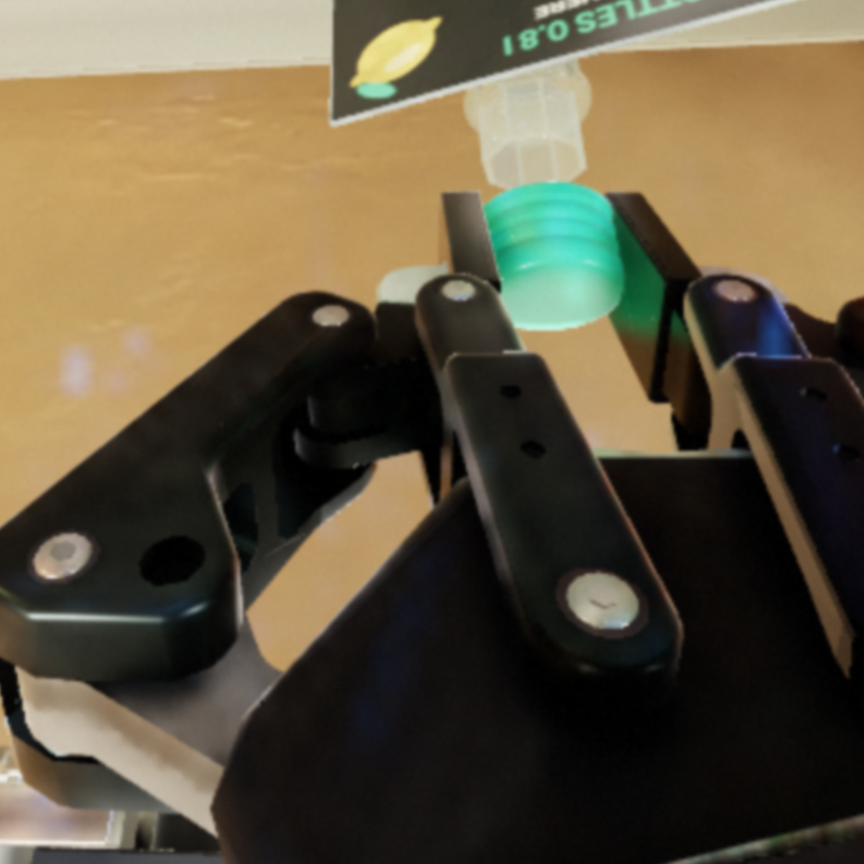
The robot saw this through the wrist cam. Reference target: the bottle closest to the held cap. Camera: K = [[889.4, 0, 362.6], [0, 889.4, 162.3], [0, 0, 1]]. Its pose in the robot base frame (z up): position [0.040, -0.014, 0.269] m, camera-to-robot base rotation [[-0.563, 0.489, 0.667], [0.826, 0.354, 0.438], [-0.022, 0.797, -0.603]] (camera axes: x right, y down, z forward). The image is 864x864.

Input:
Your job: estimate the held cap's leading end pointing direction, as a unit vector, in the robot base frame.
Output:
[0.02, -0.01, -1.00]

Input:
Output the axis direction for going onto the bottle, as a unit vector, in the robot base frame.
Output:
[0.00, 0.00, -1.00]

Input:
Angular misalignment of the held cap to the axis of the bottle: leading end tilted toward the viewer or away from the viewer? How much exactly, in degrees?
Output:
0°

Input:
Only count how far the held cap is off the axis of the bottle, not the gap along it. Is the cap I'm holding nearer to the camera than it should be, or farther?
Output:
It's farther than it should be.

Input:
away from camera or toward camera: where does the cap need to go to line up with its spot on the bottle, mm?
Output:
toward camera, 1.5 mm

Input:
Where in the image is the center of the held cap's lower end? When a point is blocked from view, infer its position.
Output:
[541, 219]

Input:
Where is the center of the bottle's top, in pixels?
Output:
[534, 164]

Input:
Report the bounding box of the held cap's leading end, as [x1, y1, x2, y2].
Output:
[472, 178, 613, 256]

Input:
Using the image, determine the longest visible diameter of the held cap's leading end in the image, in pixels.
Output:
142 px

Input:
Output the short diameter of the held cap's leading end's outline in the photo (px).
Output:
77 px

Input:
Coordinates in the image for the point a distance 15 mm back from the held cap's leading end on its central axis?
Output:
[552, 290]

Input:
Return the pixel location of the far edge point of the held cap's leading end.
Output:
[546, 255]

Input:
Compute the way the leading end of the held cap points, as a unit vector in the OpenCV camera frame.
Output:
[0.00, -0.79, 0.61]

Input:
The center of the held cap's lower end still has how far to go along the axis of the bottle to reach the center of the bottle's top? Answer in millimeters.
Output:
11.9 mm

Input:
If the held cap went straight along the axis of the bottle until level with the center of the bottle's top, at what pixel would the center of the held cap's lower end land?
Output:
[535, 168]

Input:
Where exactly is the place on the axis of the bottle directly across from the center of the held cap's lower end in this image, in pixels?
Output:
[540, 215]

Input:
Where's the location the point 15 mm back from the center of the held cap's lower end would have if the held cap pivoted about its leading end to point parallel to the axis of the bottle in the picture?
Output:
[550, 291]
